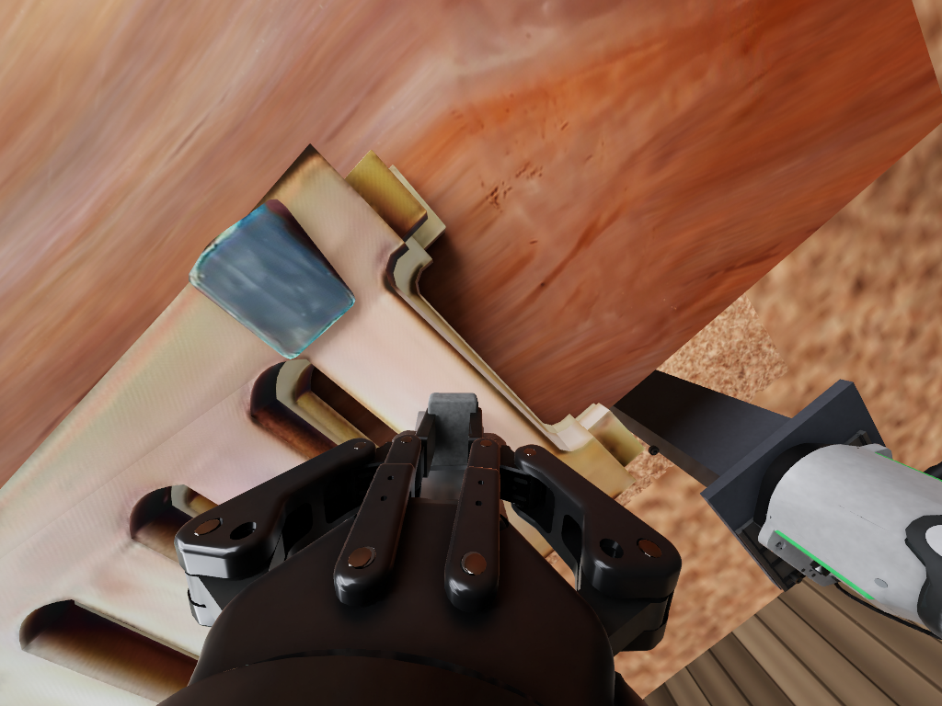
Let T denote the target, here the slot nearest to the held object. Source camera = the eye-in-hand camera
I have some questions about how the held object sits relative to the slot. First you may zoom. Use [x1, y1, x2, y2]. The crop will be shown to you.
[370, 380, 500, 510]
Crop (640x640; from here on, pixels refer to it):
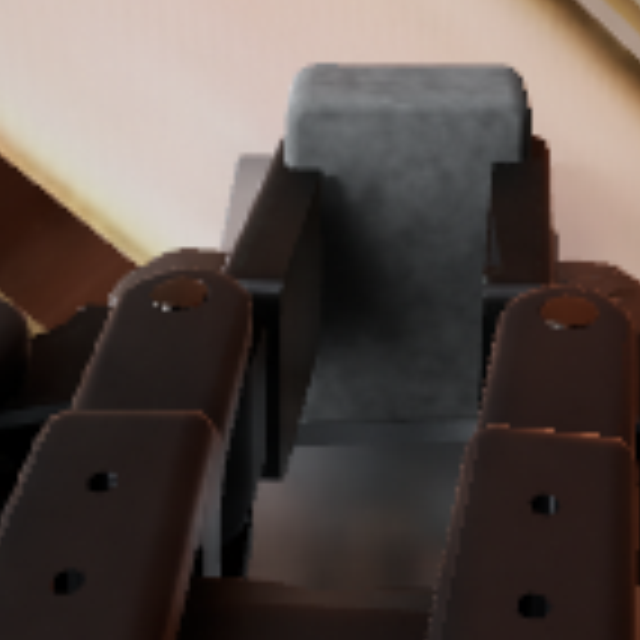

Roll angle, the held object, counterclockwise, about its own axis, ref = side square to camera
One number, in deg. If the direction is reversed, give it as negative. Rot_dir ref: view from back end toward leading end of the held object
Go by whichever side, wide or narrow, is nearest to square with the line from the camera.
1

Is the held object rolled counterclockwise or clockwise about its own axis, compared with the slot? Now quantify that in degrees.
1 degree clockwise

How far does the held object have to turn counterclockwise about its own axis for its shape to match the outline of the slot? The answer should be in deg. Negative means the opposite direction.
1

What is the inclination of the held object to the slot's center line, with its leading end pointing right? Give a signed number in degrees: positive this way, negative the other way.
0

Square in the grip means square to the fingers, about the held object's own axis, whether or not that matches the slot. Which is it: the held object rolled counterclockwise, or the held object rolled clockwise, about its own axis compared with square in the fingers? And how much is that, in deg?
6 degrees counterclockwise

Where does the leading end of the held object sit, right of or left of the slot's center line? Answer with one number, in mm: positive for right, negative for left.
-0.1

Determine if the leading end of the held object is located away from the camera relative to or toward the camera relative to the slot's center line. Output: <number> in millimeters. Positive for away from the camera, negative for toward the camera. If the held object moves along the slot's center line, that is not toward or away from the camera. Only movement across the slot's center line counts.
0.5

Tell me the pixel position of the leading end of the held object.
(403, 397)

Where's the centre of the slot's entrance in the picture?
(403, 408)

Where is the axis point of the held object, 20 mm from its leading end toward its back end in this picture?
(406, 250)

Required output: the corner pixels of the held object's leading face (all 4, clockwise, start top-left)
(295, 371), (508, 367), (517, 426), (288, 430)

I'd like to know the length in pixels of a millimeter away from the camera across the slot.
5.0

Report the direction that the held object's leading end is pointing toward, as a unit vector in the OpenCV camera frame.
[-0.03, 0.97, 0.23]

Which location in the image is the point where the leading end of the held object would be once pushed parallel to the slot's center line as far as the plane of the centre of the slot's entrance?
(402, 405)

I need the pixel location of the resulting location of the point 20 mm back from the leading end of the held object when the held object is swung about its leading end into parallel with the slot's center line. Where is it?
(405, 249)

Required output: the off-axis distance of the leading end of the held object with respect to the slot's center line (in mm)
0.5
